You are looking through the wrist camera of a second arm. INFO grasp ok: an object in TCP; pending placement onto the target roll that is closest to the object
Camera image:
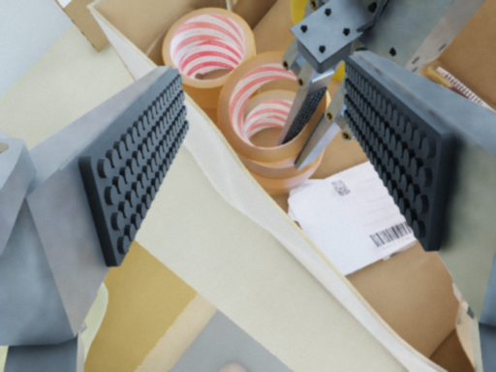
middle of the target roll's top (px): (278,132)
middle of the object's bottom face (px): (279,116)
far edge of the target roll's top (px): (278,88)
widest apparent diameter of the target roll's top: 97 px
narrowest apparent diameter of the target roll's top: 89 px
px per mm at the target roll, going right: 1.0
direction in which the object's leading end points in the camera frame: [0.32, 0.10, 0.94]
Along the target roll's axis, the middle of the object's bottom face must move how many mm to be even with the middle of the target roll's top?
Unclear at this size: probably 24 to 69 mm. A closer look would help.
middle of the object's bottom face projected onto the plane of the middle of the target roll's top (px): (279,132)
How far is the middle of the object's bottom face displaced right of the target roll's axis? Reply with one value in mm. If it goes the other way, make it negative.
1.5
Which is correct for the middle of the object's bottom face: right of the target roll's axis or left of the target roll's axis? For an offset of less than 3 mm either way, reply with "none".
none
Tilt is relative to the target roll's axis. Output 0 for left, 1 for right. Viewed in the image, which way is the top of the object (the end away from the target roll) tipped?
0
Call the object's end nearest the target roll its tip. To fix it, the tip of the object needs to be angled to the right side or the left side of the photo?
It needs to be angled to the left side.
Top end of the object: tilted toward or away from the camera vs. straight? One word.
toward
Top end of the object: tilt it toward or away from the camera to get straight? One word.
away
